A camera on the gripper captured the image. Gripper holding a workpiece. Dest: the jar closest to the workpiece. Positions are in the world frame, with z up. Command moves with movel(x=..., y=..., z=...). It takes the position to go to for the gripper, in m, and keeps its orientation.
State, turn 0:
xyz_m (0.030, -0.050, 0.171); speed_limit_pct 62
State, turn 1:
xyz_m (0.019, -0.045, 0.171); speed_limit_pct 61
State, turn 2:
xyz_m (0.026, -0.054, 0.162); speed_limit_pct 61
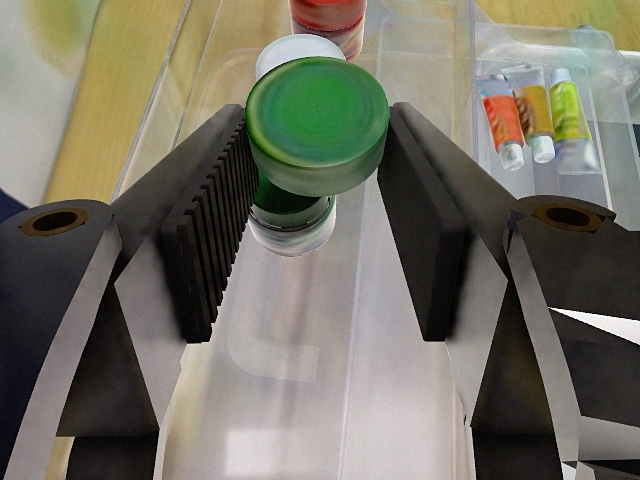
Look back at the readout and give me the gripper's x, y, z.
(0.026, -0.054, 0.162)
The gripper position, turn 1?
(0.019, -0.045, 0.171)
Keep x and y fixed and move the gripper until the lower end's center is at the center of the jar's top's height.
movel(x=0.026, y=-0.054, z=0.133)
